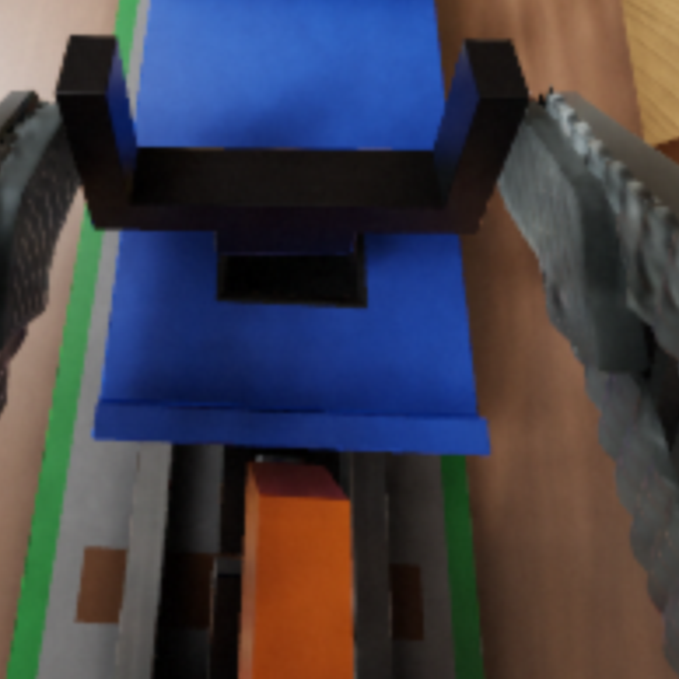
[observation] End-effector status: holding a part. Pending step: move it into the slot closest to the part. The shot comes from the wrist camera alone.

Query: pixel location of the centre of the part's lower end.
[282, 231]
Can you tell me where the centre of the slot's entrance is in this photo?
[292, 259]
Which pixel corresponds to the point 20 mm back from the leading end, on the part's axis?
[286, 164]
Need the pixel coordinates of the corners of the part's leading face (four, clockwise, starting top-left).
[220, 205], [344, 206], [348, 258], [217, 257]
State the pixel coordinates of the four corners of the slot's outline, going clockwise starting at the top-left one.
[226, 220], [357, 227], [360, 300], [222, 293]
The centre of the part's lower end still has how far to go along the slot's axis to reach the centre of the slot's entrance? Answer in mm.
Unclear when looking along the axis: probably 8 to 22 mm. A look from the side would settle it.
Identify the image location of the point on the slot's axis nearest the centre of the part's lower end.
[299, 257]
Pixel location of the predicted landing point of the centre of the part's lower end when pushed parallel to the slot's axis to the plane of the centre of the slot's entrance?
[276, 235]
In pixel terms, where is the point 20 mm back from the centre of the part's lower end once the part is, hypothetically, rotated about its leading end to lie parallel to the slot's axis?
[298, 221]
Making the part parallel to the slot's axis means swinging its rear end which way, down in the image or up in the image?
Down
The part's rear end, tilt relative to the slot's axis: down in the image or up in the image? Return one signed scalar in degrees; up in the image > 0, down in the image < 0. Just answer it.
+20
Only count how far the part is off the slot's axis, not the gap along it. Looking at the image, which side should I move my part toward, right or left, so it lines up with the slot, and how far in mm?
Right, 2.5 mm
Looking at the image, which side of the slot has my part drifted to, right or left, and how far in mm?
Left, 2.5 mm
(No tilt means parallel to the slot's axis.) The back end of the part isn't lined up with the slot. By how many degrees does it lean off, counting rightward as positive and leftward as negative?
-4°
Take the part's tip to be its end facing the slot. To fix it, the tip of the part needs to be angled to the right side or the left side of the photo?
It needs to be angled to the left side.
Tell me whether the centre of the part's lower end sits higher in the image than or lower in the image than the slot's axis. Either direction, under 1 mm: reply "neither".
Higher
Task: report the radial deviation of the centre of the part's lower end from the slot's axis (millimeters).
4.2
